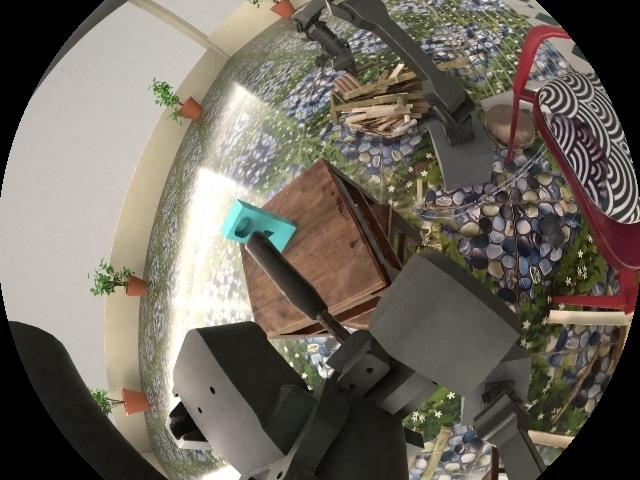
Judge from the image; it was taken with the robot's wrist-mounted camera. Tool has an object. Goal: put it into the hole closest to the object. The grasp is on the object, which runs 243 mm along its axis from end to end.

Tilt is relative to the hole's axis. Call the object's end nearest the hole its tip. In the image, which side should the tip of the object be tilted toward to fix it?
Right

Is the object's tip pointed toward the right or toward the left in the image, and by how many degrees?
Toward the left, 2°

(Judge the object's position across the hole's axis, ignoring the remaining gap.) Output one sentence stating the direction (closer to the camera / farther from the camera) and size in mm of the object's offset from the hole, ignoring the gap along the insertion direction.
The object is 5.9 mm farther from the camera.
